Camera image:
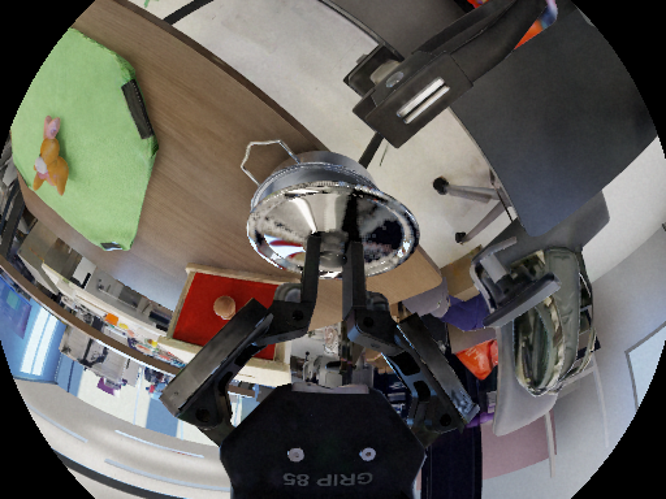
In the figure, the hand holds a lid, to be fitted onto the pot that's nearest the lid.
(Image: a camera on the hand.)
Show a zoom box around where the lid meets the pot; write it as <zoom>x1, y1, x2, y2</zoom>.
<zoom>230, 0, 510, 280</zoom>
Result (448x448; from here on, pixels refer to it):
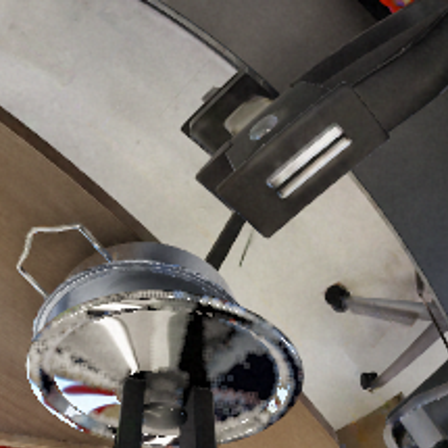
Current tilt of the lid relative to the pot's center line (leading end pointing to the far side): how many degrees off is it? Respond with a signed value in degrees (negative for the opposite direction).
-10.4
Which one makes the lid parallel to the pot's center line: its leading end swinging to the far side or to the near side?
Far side
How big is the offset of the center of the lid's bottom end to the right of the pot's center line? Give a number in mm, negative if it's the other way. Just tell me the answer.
9
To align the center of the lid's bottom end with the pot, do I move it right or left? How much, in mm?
Left, 9 mm
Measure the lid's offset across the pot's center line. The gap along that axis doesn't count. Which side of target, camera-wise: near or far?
Near.
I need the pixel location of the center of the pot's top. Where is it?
[142, 361]
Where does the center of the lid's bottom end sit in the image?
[163, 386]
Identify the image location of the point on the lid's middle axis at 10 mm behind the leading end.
[162, 410]
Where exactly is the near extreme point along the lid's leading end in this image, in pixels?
[175, 303]
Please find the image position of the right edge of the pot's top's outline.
[253, 371]
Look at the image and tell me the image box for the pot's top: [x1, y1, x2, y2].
[32, 262, 256, 428]
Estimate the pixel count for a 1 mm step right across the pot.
2.3
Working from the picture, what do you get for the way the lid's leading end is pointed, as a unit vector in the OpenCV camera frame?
[0.05, -0.87, 0.50]
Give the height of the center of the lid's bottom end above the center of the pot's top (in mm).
27 mm
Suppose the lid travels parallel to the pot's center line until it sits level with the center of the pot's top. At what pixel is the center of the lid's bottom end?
[166, 338]
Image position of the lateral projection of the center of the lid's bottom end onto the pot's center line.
[136, 409]
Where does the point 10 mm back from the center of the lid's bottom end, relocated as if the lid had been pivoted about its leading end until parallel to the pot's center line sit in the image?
[162, 408]
